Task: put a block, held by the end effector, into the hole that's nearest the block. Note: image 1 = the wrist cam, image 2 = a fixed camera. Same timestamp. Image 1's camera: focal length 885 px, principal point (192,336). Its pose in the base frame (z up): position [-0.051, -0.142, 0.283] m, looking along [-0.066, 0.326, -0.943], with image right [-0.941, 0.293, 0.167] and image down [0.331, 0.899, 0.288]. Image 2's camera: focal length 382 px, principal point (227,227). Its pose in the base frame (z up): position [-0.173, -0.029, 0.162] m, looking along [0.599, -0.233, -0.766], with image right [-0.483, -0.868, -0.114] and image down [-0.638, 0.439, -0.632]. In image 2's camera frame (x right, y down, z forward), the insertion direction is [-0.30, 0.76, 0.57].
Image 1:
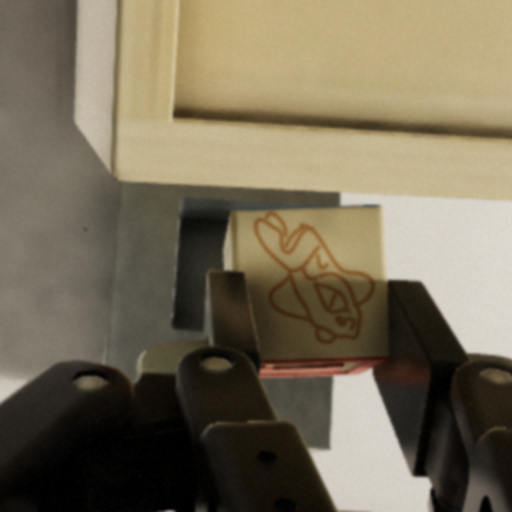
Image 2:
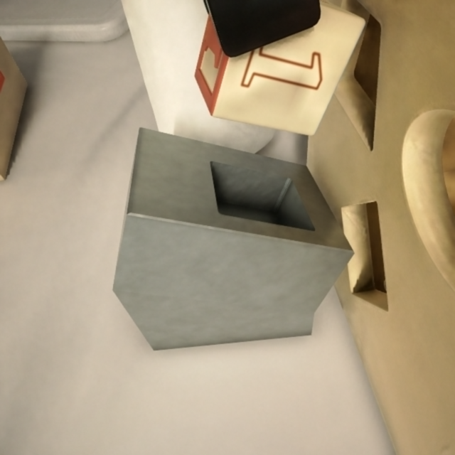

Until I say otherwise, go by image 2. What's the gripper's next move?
Twist the block 5 degrees clockwise, as seen from its back end. Shift the block 13.2 mm right and 15.0 mm away from the camera. Then slide it straight in.

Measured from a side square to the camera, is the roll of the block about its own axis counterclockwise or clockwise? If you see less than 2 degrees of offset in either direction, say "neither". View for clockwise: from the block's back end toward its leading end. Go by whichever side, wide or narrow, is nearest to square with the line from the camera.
Counterclockwise

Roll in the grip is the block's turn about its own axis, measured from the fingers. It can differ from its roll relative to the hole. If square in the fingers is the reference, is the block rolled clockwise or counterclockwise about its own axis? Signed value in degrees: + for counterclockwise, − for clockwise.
4

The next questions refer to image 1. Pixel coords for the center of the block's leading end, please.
(291,309)

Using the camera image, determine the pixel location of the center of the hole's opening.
(242,266)

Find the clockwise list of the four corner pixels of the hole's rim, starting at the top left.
(180,196), (311,205), (305,338), (170,329)

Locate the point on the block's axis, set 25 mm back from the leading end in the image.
(306,288)

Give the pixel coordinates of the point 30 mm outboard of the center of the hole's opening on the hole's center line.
(251,236)

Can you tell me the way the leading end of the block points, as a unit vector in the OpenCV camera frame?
[-0.01, 0.13, 0.99]

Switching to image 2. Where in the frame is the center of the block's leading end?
(250,106)

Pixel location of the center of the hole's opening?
(259,193)

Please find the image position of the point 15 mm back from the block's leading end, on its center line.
(268,52)

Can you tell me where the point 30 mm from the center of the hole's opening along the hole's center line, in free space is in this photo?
(291,119)

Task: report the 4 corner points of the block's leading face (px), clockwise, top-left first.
(193,77), (281,97), (315,138), (209,118)

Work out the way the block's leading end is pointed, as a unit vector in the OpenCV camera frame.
[-0.27, 0.77, 0.58]

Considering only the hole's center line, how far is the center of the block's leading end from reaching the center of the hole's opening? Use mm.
34.1 mm

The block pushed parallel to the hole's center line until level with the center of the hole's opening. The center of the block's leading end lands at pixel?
(217,200)

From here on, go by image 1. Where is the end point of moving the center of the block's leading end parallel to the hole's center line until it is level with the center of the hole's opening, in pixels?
(275,334)

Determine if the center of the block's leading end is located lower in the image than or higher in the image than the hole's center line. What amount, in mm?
Lower, 18.1 mm

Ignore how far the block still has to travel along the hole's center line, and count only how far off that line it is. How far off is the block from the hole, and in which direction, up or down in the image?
18.1 mm down
